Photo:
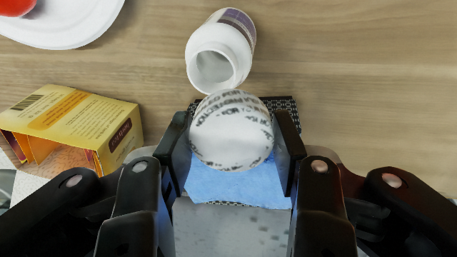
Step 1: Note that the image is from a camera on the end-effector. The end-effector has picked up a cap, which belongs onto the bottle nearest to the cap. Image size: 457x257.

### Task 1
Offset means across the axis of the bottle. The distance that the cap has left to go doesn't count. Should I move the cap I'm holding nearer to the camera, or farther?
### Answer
I should move it nearer.
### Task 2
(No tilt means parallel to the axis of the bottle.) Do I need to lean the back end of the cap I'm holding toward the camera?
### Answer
No.
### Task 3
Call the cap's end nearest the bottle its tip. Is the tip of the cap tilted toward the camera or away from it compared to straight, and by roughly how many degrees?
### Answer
Away from the camera, 4°
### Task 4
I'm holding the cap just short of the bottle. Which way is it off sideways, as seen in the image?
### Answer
Right.
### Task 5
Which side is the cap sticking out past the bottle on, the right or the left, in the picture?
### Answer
right
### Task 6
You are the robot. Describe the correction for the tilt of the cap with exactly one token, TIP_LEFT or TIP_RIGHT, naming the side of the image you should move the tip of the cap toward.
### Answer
TIP_RIGHT
